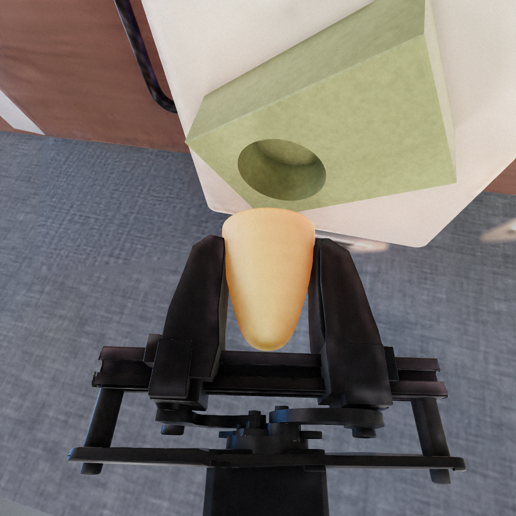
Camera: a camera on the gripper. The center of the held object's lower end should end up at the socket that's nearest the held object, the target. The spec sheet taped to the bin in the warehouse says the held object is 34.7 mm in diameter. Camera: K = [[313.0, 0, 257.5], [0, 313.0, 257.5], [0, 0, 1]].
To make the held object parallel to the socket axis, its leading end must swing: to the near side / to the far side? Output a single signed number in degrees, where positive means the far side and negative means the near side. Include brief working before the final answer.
Leading end at (268, 229)
30 mm back along its center line: (267, 307)
If it were straight, that would be at (249, 304)
The difference has a component of 0.6 px to the far side
At about 0.75 px/mm, that's 0.6 / 0.75 = 0.8 mm
Its rear end leans asin(0.8 / 30) = 2° that way, so its leading end points to the near side
So: +2
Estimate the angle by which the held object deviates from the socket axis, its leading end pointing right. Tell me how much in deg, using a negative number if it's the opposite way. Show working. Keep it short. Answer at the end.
Leading end at (268, 229)
30 mm back along its center line: (267, 307)
If it were straight, that would be at (249, 304)
The difference has a component of 18.3 px right
At about 2.92 px/mm, that's 18.3 / 2.92 = 6.3 mm
Its rear end leans asin(6.3 / 30) = 12° that way, so its leading end points left
So: -12
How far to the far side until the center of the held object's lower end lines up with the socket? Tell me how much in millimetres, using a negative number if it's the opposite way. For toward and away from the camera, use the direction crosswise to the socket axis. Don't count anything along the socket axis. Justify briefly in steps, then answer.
Leading end at (268, 229), socket at (280, 173)
Gap along the axis ≈ 23.5 mm
Pushed straight in, it lands at (280, 180)
Its miss has a component of 6.5 px to the far side
Scale that way ≈ 1.59 px/mm
Offset = 6.5 / 1.59 = 4.1 mm
So: -4.1
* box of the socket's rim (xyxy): [237, 139, 325, 200]
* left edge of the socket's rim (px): (237, 162)
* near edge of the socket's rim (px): (288, 140)
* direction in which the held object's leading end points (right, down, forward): [0.02, -0.93, 0.36]
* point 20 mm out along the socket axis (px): (269, 215)
